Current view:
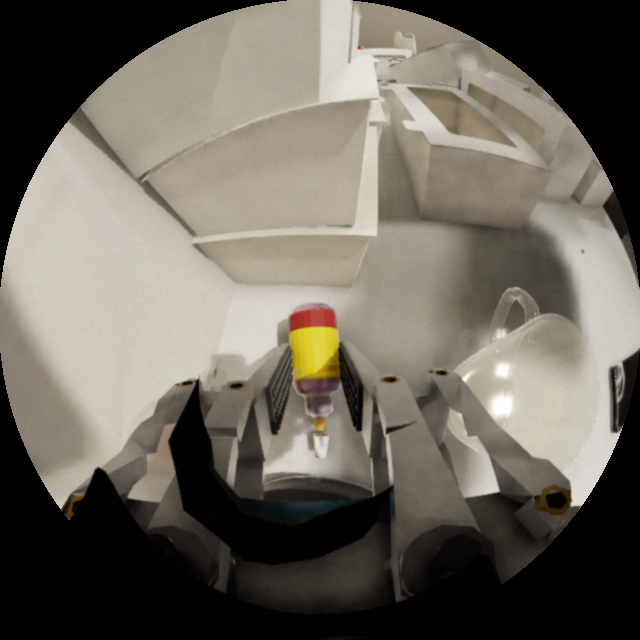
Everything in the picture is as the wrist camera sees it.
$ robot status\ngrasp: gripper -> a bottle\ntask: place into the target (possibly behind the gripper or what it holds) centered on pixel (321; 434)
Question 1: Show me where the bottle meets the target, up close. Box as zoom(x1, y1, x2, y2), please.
zoom(260, 370, 360, 470)
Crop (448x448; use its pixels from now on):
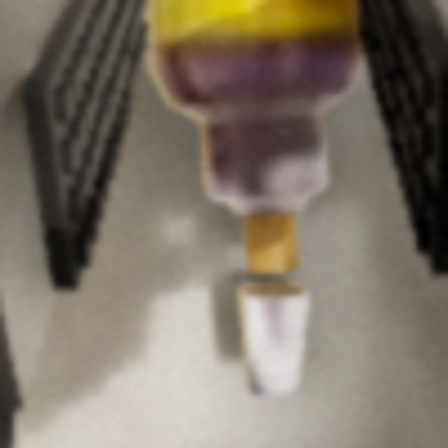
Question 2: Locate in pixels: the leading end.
(273, 268)
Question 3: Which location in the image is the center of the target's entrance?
(273, 289)
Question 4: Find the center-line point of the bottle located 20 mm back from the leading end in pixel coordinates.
(262, 132)
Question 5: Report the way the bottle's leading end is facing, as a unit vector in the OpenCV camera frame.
[0.08, 0.95, -0.29]
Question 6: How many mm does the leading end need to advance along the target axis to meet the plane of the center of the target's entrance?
5 mm
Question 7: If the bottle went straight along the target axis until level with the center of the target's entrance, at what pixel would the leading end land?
(273, 303)
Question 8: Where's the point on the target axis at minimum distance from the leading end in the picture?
(274, 255)
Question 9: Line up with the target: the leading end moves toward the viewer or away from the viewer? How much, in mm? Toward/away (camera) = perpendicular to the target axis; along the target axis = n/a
Unclear from this view: somewhere between 4 mm away and 16 mm away. A closer look or another angle would help.
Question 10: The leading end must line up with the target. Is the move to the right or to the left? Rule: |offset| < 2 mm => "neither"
neither
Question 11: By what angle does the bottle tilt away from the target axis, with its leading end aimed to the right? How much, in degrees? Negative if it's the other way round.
5
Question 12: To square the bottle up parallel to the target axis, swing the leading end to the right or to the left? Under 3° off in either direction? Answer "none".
left
